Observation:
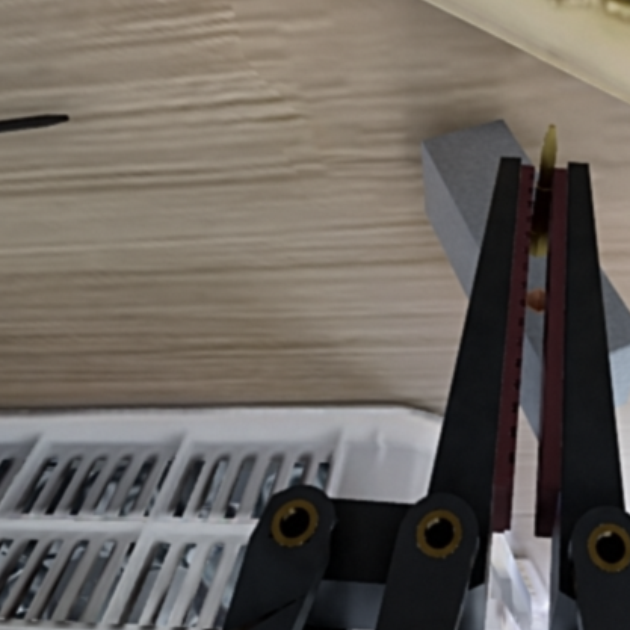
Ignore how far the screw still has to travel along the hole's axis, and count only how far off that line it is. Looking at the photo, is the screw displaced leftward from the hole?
Yes
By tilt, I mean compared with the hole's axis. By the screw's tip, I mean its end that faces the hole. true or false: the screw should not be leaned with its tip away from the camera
false
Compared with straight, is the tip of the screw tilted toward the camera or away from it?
The tip is tilted 16° toward the camera.
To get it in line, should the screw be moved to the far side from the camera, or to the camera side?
To the far side from the camera, 7.3 mm.
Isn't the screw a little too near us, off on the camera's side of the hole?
Yes
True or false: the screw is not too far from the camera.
True
